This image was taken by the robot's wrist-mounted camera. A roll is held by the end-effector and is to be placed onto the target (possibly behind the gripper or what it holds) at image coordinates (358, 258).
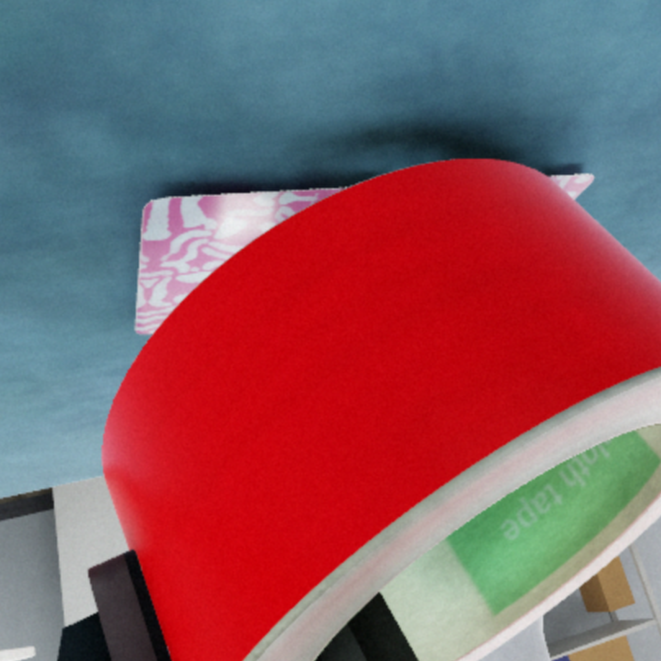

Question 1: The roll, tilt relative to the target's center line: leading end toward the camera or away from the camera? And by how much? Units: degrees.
16 deg away
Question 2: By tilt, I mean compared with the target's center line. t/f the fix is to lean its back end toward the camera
false
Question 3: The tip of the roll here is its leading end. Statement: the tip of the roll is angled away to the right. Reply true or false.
false
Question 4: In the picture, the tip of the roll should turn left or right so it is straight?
right
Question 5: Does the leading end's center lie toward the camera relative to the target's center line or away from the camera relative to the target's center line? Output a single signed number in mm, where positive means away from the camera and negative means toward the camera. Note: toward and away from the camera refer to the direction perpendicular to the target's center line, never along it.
-3.0
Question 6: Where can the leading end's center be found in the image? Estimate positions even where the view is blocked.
[371, 373]
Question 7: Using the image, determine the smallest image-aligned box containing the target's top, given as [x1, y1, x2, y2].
[136, 174, 599, 335]
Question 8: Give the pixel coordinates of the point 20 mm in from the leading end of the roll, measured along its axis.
[424, 454]
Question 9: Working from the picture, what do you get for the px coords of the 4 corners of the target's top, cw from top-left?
[142, 201], [599, 174], [482, 290], [136, 335]
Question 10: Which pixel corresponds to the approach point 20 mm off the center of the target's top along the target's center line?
[381, 347]
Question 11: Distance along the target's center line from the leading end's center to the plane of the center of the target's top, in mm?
25.4 mm
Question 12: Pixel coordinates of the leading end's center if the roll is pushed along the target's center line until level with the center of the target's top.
[341, 257]
